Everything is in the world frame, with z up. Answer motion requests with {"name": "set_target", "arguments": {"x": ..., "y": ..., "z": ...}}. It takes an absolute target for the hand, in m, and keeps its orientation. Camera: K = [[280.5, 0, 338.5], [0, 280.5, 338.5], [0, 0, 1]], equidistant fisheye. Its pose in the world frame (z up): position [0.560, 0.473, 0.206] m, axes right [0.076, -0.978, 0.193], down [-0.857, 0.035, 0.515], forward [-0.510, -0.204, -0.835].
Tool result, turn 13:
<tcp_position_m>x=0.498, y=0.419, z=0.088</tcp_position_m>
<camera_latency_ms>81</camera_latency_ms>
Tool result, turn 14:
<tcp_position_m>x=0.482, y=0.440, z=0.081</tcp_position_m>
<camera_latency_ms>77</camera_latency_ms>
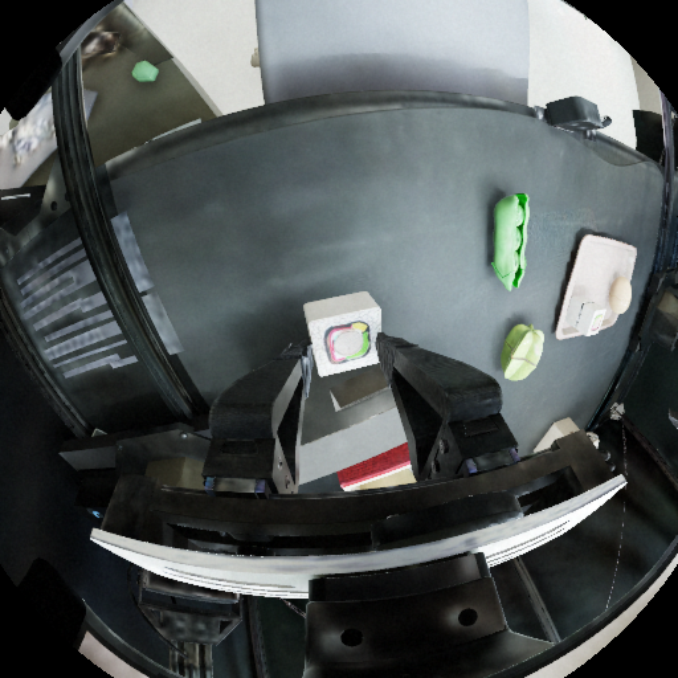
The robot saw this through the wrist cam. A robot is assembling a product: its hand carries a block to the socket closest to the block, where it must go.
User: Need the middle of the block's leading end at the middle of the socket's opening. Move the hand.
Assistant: {"name": "set_target", "arguments": {"x": 0.458, "y": 0.429, "z": 0.081}}

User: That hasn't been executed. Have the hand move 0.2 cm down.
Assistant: {"name": "set_target", "arguments": {"x": 0.482, "y": 0.440, "z": 0.079}}

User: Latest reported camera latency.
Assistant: 77 ms

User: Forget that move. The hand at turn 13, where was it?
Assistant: x=0.498, y=0.419, z=0.088
